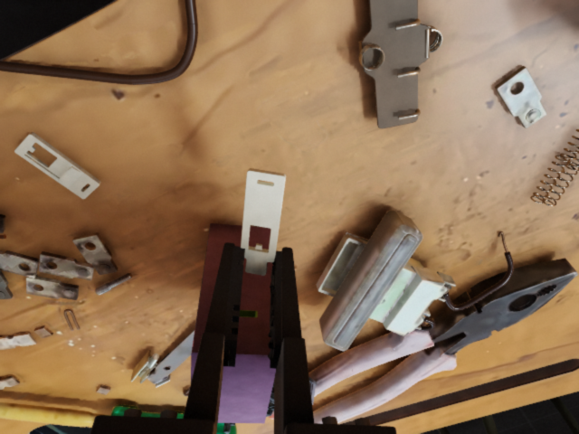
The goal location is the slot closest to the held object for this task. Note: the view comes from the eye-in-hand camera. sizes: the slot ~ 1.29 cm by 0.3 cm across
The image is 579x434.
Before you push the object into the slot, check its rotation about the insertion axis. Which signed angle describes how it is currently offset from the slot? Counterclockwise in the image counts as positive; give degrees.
-11.3°
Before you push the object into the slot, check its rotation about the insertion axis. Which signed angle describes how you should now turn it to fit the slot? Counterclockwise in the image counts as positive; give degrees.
+11.3°
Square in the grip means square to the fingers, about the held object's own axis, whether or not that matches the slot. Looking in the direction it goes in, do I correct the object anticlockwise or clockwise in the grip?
anticlockwise
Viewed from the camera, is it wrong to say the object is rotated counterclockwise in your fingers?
Yes
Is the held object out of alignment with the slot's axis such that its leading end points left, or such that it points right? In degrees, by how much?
Right, 1.2 degrees
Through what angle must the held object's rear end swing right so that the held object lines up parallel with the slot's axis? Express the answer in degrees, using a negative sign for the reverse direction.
1.2
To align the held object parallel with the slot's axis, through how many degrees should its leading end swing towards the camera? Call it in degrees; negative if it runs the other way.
-8.1
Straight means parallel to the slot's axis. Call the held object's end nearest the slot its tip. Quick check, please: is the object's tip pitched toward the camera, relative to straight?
Yes
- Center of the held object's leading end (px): (255, 272)
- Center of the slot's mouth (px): (239, 313)
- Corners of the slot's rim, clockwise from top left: (222, 309), (255, 311), (255, 317), (222, 315)
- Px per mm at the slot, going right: 2.6
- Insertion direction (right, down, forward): [-0.15, 0.79, 0.59]
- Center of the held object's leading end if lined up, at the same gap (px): (244, 271)
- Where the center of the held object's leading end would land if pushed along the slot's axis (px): (250, 313)
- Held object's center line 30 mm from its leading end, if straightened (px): (265, 204)
